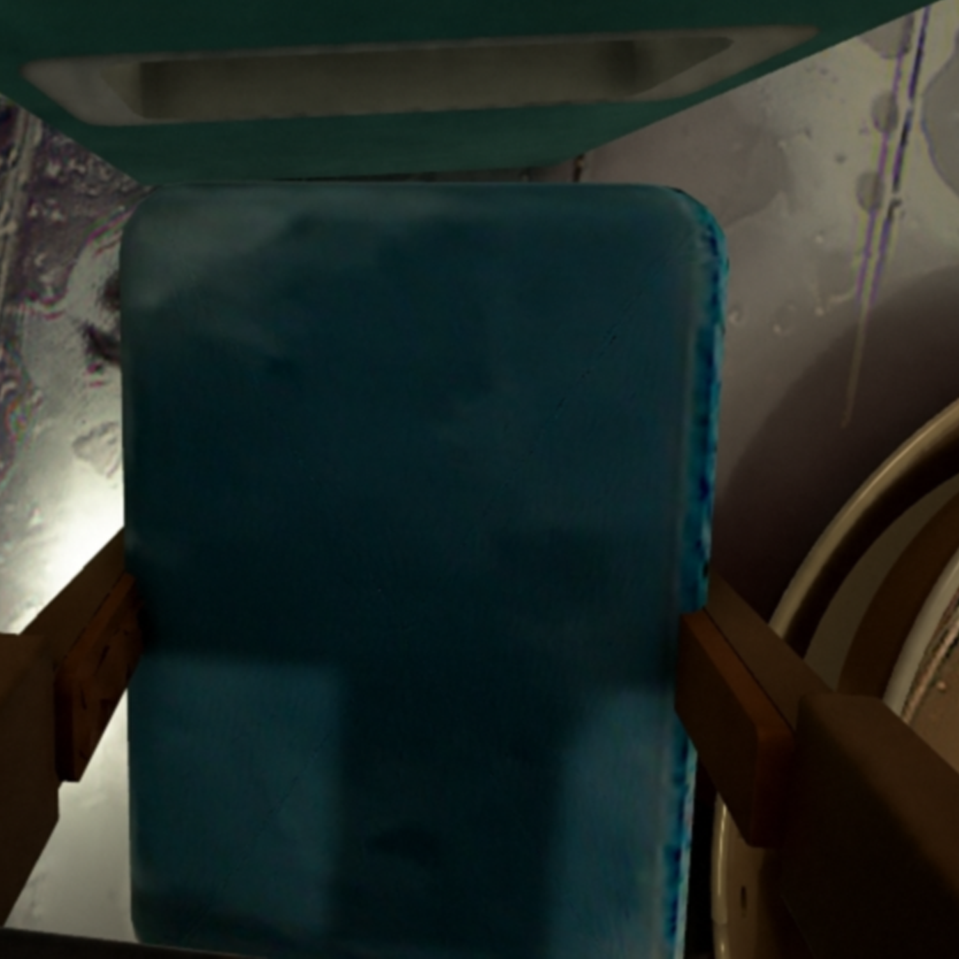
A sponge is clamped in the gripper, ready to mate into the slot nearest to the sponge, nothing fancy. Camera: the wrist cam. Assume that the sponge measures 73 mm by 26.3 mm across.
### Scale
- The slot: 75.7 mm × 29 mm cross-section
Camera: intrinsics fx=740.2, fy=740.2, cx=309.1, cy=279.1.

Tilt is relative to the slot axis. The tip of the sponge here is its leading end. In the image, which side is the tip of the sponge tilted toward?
Right

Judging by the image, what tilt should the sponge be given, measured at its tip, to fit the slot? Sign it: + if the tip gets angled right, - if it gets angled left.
-4.3°

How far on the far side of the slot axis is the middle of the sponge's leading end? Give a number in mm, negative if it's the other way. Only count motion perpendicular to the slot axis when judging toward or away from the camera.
-0.4

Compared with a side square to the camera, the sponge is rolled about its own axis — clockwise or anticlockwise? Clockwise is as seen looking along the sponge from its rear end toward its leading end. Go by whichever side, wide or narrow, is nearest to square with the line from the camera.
clockwise

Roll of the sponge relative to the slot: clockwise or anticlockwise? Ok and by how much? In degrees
anticlockwise, 7.7 degrees

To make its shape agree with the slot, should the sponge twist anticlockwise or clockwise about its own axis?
clockwise

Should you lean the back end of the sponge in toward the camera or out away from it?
toward

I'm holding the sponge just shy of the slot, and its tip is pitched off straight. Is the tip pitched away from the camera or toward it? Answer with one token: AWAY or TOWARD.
TOWARD
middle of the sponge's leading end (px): (409, 183)
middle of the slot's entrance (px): (405, 83)
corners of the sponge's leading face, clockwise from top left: (144, 179), (702, 182), (632, 187), (195, 184)
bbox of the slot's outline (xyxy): [88, 34, 754, 120]
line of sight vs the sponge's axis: 88.4 degrees
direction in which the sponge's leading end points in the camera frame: [0.01, -0.99, -0.10]
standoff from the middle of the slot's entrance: 13.4 mm
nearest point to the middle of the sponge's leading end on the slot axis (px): (410, 184)
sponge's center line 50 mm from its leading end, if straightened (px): (429, 561)
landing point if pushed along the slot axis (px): (404, 82)
